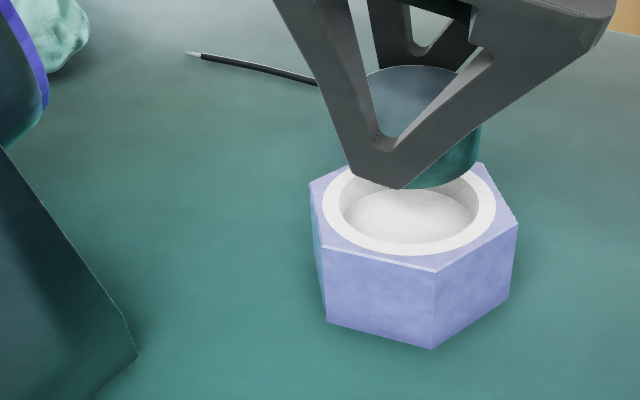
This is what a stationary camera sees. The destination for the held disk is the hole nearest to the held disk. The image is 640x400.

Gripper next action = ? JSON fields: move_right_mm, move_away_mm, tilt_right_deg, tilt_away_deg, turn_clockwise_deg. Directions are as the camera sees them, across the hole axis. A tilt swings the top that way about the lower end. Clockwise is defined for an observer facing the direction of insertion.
{"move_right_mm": -0.5, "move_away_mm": -10.6, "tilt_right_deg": 1, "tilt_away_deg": 7, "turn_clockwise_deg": 0}

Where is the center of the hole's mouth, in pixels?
(407, 200)

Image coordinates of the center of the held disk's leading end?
(411, 145)

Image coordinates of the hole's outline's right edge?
(479, 202)

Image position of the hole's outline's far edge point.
(408, 163)

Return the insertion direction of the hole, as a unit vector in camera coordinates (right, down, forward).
[0.05, 0.82, 0.57]

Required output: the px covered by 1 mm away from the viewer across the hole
2.0

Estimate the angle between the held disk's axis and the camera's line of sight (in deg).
52.2

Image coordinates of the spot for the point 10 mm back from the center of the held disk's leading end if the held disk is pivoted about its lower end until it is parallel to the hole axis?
(411, 114)
